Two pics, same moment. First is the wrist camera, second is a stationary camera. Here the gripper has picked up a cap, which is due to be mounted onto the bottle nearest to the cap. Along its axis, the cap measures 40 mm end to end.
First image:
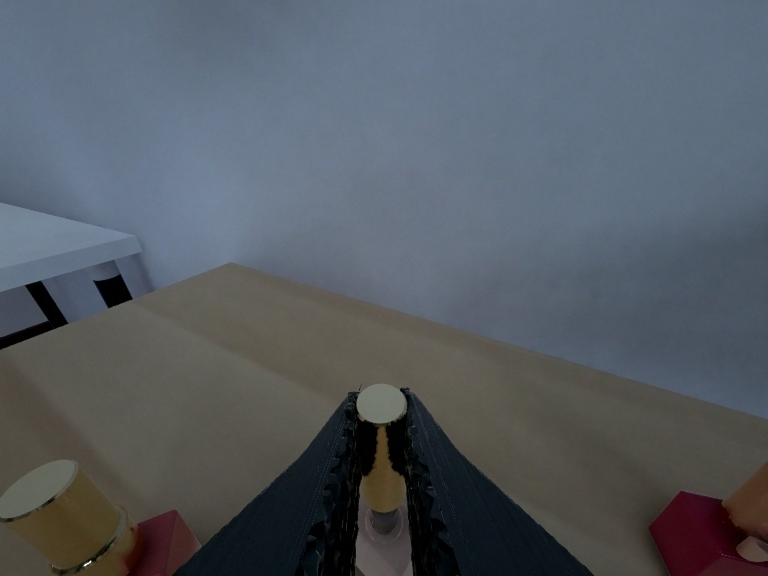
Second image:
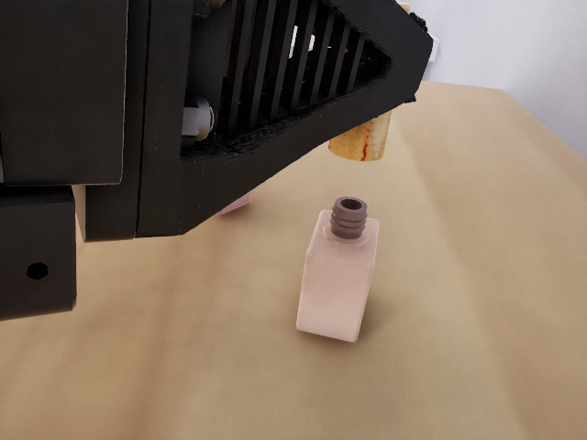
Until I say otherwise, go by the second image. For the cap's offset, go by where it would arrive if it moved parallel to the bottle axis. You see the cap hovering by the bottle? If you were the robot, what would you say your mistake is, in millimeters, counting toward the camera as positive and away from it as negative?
+1.3 mm
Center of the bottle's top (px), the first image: [384, 505]
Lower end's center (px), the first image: [383, 484]
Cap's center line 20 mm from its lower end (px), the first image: [382, 447]
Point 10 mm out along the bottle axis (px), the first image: [383, 491]
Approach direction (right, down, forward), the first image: [0.01, 0.88, 0.47]
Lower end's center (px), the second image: [355, 150]
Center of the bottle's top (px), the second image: [351, 204]
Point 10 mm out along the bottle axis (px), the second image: [356, 175]
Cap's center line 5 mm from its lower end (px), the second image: [358, 133]
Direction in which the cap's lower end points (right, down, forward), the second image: [-0.10, 0.86, 0.49]
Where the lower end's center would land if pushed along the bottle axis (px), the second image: [345, 205]
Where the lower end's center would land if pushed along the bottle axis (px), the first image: [384, 512]
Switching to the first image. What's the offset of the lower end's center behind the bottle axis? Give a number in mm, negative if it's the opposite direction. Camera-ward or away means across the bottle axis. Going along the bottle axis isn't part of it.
-2.0
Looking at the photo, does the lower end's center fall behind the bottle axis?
No
